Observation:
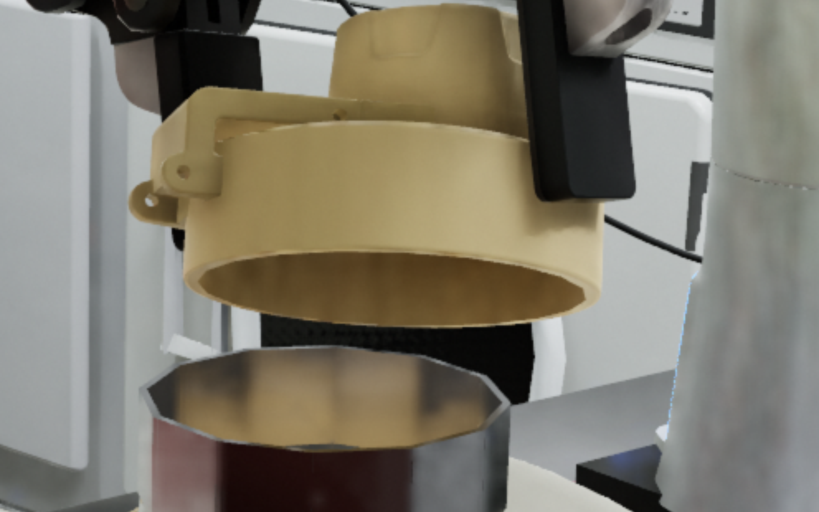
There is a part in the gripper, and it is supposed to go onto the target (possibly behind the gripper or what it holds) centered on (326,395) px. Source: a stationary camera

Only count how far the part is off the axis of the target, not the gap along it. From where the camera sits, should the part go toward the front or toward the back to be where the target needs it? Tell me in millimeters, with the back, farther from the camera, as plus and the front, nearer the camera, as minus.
+6.2 mm
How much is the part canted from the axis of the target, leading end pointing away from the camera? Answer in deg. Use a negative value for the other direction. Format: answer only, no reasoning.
-25.5
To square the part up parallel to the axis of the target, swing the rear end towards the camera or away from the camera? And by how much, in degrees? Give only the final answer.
towards, 25.5°
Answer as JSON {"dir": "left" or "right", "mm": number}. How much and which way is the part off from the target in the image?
{"dir": "right", "mm": 10.6}
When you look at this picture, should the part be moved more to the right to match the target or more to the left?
left
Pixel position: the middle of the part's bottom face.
(392, 291)
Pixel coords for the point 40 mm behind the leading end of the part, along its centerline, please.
(401, 58)
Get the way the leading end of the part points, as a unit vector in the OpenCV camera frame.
[-0.03, 0.98, -0.18]
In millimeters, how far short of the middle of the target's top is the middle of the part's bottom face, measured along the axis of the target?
20.4 mm
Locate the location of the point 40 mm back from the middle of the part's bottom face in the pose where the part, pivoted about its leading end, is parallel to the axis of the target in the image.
(400, 53)
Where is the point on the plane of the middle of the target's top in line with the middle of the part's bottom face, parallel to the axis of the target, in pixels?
(389, 407)
